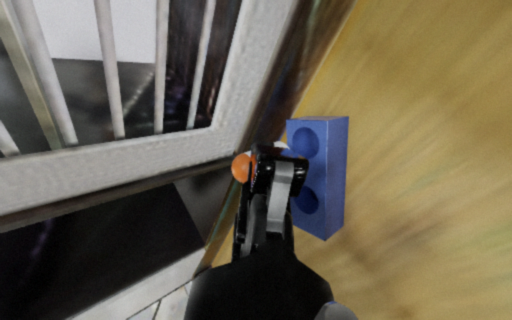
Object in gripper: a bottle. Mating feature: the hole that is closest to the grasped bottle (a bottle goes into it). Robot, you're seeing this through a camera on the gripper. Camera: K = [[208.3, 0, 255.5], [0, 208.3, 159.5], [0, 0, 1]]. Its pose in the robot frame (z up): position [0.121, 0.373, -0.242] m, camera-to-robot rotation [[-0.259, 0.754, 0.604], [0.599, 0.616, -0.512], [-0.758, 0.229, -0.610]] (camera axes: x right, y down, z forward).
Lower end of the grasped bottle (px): [281, 156]
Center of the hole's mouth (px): [304, 143]
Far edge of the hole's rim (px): [293, 147]
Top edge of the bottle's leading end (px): [276, 141]
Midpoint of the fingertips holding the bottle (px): [259, 157]
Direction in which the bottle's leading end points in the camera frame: [0.80, -0.24, 0.55]
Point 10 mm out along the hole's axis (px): [299, 145]
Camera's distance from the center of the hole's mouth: 25.3 cm
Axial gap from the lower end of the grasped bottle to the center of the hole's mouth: 39 mm
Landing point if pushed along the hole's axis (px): [303, 149]
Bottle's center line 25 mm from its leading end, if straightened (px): [264, 162]
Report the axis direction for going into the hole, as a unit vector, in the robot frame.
[0.00, 0.00, -1.00]
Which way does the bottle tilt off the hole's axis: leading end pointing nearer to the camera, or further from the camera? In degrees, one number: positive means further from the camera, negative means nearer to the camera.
-4
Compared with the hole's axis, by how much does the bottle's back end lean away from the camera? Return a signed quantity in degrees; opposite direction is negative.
+4
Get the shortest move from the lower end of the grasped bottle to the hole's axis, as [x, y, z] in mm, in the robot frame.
[-7.7, -2.2, 0.0]
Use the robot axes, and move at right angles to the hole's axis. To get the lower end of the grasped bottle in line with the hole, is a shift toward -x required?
Yes
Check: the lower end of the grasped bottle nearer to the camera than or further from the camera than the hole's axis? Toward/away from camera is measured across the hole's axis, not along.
Further
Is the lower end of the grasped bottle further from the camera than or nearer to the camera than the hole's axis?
Further
